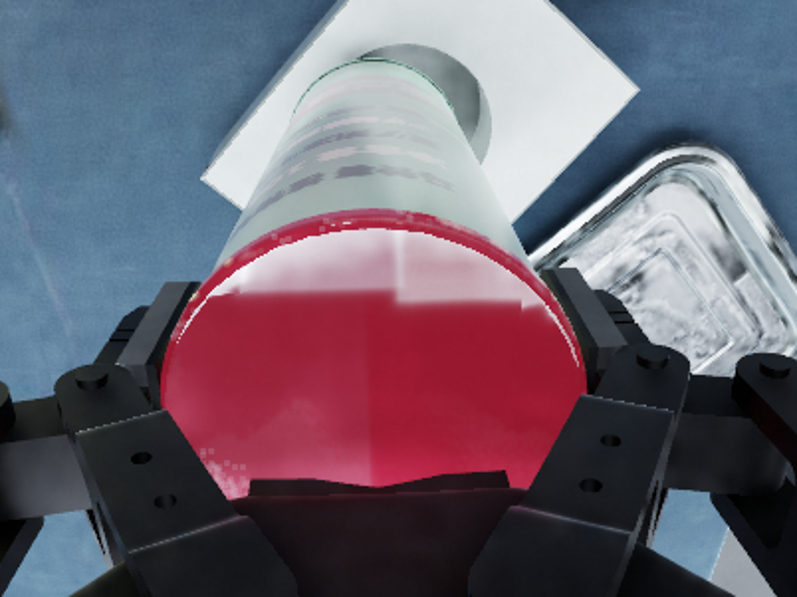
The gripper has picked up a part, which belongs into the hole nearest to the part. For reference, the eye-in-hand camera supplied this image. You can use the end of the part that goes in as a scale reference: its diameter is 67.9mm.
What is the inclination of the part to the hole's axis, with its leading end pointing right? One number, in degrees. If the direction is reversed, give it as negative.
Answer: 0
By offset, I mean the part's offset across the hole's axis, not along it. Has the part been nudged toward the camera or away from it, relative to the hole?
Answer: Away from it
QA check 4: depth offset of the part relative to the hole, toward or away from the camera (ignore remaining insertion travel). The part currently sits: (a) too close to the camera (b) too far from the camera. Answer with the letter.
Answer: b
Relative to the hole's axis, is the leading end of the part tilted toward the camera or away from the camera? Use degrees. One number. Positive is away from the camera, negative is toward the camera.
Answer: 5
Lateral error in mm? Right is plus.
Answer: -13.2 mm
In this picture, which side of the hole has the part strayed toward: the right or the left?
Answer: It has strayed toward the left.
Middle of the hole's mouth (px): [405, 129]
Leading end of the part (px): [373, 143]
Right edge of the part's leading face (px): [459, 136]
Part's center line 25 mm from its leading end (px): [373, 158]
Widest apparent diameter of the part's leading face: 172 px
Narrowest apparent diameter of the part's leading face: 167 px
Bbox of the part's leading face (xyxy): [287, 58, 459, 225]
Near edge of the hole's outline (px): [398, 44]
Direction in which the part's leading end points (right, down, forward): [0.00, -0.30, 0.96]
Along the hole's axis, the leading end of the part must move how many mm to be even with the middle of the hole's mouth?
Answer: Hard to tell at this size: roughly 0 to 23 mm. A closer look would settle it.
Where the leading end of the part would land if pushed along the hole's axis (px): [373, 140]
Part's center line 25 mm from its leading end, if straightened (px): [374, 164]
